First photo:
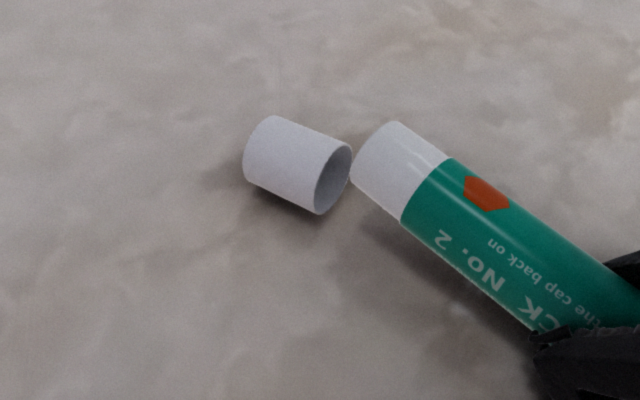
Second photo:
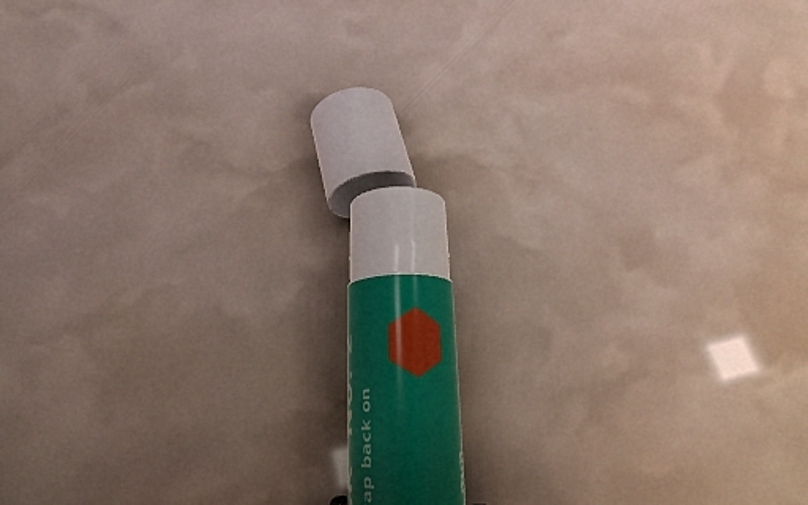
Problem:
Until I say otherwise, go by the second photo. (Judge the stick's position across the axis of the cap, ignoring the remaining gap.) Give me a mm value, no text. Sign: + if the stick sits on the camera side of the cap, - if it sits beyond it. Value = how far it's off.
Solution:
11.2
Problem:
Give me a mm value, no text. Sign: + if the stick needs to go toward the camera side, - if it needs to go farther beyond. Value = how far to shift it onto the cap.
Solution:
-11.2
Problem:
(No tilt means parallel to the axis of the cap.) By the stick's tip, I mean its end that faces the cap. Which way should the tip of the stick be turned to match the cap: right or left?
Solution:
Left
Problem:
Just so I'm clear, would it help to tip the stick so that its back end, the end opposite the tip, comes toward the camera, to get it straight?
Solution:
Yes
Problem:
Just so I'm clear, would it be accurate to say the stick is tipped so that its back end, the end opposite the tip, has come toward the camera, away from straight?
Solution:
No
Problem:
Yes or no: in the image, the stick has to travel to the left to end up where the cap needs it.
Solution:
Yes
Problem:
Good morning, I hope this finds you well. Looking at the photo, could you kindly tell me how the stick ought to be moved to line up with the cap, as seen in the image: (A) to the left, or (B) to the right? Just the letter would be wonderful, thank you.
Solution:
A
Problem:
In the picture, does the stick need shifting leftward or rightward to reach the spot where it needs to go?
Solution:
It needs shifting leftward.
